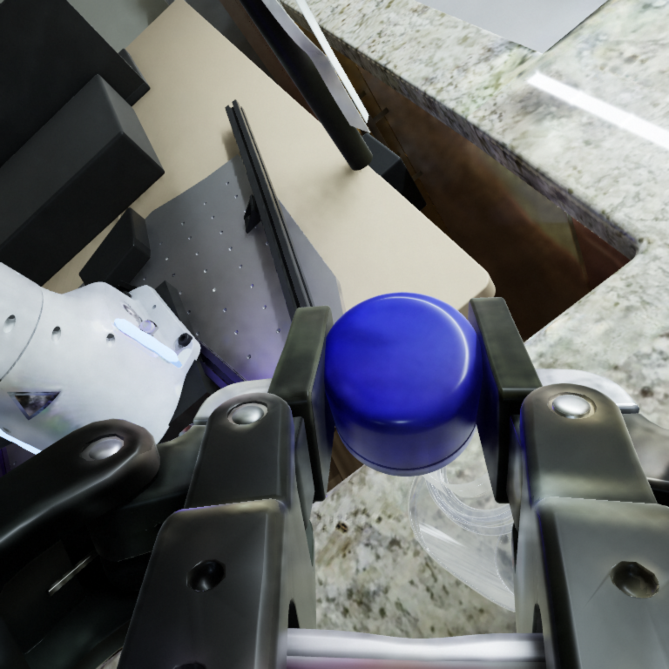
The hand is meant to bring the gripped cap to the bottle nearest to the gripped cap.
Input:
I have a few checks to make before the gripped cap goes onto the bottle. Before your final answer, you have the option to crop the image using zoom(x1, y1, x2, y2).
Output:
zoom(290, 280, 600, 590)
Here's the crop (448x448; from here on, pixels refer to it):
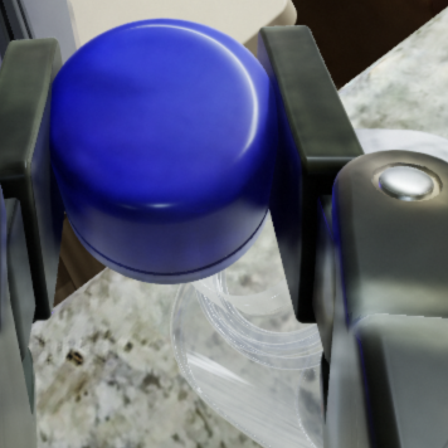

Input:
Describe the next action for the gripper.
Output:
Tilt the gripped cap's tail end 21° left, pivoting on its leading end. Move the gripped cap 1.7 mm right and 2.3 mm up in the image. Then slide it straight on.

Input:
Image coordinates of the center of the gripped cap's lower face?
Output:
(165, 184)

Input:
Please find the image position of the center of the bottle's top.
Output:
(242, 235)

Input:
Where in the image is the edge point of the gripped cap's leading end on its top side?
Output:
(158, 98)

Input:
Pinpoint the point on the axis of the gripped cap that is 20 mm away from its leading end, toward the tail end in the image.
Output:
(158, 115)

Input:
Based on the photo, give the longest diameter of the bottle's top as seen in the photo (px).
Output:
142 px

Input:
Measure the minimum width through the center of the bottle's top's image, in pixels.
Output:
132 px

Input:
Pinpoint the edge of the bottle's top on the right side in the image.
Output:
(313, 221)

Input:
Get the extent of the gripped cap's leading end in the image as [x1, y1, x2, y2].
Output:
[64, 97, 271, 285]

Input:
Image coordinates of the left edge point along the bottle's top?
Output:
(176, 248)

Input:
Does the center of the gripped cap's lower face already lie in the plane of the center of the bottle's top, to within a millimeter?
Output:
No

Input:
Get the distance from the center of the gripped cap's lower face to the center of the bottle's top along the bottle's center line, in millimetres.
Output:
30.6 mm

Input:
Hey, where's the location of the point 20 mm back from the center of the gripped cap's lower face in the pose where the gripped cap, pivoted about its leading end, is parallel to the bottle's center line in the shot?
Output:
(104, 126)

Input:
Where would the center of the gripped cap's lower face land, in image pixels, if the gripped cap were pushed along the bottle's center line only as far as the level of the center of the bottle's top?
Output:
(234, 249)

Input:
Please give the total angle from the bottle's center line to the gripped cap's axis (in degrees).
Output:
21°
